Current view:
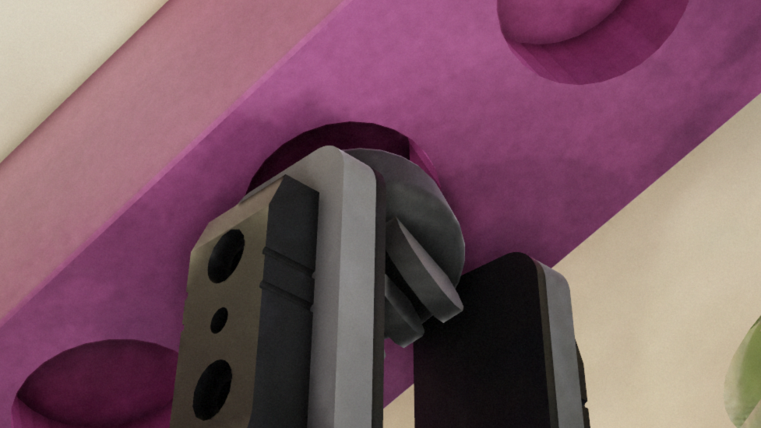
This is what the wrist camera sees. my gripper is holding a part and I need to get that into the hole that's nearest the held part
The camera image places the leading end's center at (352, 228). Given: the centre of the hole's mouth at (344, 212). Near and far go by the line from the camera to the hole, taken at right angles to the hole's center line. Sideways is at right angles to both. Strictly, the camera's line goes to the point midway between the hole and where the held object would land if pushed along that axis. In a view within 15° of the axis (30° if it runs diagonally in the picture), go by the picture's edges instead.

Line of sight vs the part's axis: 41°
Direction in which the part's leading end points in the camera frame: [-0.25, -0.58, 0.78]
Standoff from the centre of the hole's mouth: 1 mm
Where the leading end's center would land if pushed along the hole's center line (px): (349, 223)

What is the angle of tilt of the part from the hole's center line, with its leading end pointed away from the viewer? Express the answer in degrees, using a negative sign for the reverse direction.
-1

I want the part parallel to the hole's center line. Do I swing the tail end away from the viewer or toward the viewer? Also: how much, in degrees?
1° toward

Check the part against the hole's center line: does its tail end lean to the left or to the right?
Left

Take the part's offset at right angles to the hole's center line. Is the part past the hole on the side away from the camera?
Yes
